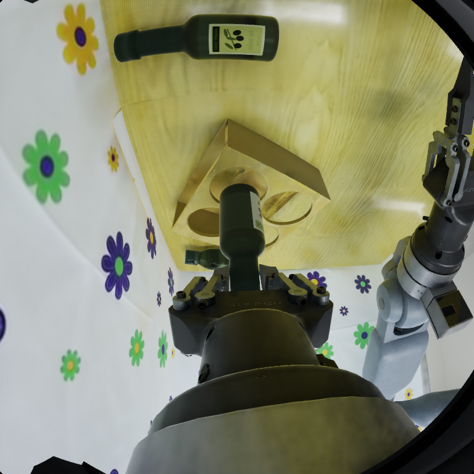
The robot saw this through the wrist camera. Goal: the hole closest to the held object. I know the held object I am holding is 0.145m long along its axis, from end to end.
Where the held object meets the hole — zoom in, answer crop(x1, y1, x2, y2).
crop(130, 130, 310, 310)
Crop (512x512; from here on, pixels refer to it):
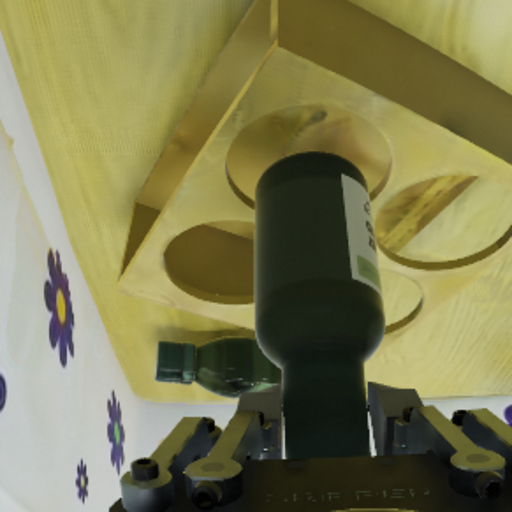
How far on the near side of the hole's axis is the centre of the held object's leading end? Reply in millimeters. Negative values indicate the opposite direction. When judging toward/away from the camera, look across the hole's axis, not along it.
-6.8
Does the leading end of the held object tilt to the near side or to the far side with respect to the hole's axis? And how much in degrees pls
1.2 degrees to the near side
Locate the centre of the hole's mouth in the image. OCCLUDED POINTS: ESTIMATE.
(308, 169)
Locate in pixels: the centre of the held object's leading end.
(310, 185)
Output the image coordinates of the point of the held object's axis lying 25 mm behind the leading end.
(313, 231)
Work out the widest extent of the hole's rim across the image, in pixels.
167
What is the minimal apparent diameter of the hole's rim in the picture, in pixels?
117
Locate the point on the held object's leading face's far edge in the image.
(312, 217)
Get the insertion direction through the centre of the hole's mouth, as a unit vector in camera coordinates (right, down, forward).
[-0.03, -0.84, 0.55]
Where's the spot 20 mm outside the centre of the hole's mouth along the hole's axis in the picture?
(310, 205)
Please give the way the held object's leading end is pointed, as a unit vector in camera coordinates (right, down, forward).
[-0.04, -0.85, 0.53]
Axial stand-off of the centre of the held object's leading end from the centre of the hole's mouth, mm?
2.8 mm
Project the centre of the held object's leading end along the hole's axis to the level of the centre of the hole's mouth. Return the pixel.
(310, 180)
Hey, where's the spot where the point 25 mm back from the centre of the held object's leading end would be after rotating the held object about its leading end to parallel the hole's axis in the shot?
(313, 231)
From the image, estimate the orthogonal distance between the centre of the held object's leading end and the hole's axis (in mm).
6.8
